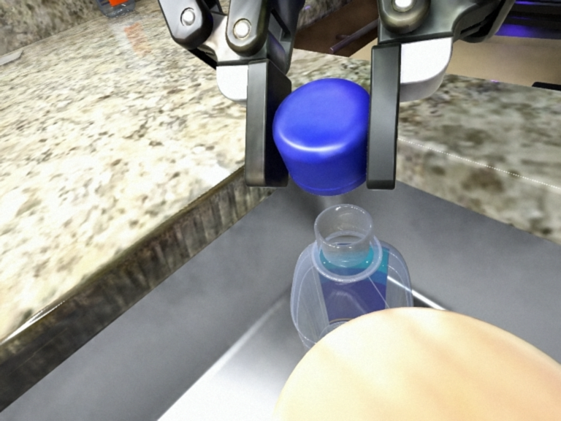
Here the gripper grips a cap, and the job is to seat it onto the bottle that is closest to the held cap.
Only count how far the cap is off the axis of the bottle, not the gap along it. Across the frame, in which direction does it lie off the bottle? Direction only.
left
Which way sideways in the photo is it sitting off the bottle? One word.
left
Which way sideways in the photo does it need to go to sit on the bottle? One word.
right
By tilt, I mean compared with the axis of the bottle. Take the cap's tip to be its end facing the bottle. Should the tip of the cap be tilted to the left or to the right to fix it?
The tip should be tilted to the left.
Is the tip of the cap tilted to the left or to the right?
The tip is tilted to the right.
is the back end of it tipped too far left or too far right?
left
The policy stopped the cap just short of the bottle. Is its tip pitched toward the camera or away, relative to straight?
Its tip is pitched away from the camera.
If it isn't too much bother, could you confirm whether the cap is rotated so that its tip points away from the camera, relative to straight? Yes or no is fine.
Yes
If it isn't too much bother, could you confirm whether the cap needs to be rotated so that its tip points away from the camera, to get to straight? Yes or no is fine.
No
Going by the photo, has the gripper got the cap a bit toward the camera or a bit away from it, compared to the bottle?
A bit toward the camera, 2.2 mm.
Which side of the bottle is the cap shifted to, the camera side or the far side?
The camera side, 2.2 mm.
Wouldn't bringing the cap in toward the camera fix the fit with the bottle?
No
